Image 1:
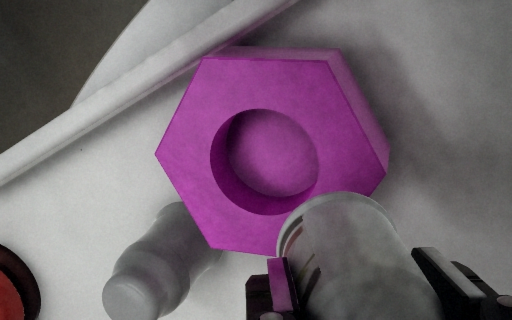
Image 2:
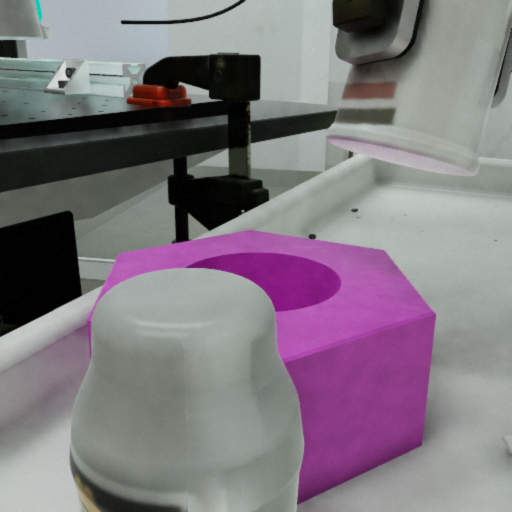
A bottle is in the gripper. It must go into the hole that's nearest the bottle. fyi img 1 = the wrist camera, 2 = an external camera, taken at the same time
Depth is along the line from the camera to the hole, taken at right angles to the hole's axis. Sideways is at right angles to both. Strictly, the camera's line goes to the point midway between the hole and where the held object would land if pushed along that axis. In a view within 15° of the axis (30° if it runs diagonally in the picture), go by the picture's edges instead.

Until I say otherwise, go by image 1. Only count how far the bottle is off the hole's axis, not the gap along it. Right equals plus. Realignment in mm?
-40.7 mm
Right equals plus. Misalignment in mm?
40.7 mm
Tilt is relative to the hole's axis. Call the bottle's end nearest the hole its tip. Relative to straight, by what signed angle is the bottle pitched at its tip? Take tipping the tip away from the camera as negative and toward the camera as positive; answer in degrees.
-10°
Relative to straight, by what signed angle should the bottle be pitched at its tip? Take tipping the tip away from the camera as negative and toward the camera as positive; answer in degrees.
+10°
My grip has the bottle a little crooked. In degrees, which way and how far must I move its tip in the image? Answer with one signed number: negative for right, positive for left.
-16°
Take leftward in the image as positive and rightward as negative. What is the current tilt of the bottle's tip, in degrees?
16°
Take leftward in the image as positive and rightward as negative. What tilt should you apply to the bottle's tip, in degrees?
-16°
